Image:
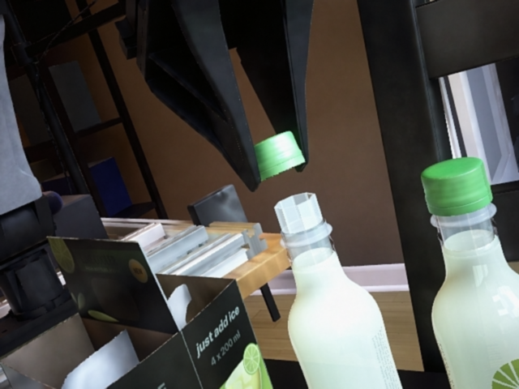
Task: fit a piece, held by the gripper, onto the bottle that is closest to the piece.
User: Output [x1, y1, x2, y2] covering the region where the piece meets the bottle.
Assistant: [250, 140, 350, 240]
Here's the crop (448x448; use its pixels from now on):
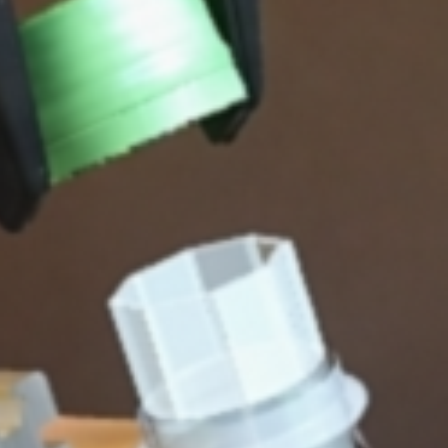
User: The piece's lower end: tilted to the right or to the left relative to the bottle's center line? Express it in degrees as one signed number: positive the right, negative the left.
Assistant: 6
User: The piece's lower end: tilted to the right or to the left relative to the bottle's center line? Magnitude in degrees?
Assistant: right, 6°
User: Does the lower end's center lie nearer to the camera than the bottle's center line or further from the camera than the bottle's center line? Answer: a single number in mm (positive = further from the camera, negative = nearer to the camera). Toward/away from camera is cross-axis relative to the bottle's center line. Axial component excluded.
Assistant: 4.1
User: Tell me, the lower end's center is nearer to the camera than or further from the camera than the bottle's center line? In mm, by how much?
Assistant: further, 4.1 mm
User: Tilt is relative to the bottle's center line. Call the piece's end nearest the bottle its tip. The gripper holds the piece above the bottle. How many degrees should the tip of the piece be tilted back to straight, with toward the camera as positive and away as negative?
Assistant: -12°
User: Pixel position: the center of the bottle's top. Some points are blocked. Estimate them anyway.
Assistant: (199, 271)
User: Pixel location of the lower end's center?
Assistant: (139, 145)
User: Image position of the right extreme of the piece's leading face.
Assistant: (248, 97)
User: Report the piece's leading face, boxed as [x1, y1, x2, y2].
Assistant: [30, 97, 247, 193]
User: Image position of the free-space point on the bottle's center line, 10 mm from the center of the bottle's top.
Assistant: (172, 185)
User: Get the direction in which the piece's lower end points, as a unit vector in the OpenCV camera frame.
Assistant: [0.40, 0.92, 0.02]
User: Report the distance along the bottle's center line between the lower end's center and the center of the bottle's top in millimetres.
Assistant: 14.3 mm
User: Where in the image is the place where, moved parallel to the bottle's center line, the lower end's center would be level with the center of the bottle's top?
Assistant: (178, 267)
